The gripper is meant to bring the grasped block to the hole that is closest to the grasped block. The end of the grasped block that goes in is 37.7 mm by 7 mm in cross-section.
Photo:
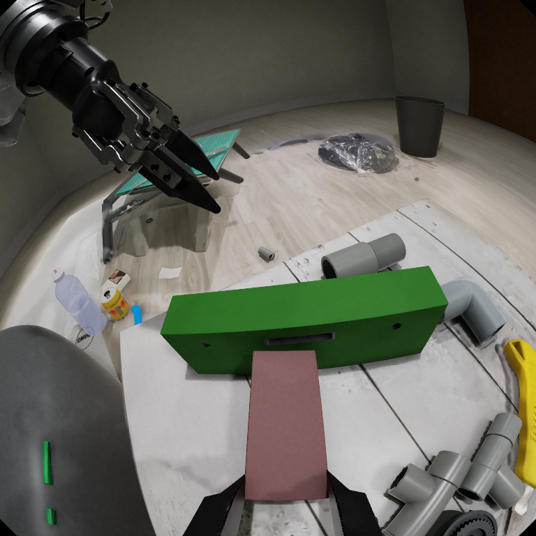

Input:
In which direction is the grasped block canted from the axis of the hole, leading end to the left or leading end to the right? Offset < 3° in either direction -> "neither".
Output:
neither
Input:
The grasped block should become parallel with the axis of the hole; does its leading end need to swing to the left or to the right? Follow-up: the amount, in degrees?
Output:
1° right
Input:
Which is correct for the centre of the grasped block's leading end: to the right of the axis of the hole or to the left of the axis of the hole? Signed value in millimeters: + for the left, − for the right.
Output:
9.3
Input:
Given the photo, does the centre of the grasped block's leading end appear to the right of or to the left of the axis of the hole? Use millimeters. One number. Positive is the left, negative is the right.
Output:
9.3
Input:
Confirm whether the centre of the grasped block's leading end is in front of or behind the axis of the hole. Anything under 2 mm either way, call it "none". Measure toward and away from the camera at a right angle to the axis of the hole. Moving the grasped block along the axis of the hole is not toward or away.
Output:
Behind
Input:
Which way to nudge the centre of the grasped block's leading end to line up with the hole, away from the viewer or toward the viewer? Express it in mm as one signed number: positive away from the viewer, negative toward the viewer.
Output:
-4.9
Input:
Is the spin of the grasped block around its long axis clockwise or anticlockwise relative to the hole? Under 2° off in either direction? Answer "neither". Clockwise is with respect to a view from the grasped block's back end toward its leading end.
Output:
Clockwise
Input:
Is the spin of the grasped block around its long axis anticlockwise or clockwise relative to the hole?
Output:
Clockwise
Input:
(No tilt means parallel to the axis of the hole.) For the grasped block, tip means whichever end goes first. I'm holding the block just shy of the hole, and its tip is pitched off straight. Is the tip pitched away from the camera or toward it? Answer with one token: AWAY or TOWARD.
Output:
TOWARD
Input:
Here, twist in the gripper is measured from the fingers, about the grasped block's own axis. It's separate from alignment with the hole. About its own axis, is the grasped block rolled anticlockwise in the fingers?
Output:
No
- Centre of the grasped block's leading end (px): (284, 352)
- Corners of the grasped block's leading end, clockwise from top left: (253, 349), (315, 349), (313, 354), (253, 354)
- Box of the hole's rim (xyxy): [266, 332, 332, 345]
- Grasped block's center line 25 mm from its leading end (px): (285, 393)
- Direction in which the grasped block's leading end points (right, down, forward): [0.01, -0.74, 0.68]
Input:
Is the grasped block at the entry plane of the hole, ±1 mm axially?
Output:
No
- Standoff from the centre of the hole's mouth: 5.7 mm
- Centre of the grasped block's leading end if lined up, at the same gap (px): (300, 348)
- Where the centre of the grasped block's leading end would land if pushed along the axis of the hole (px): (283, 344)
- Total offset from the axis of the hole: 10.6 mm
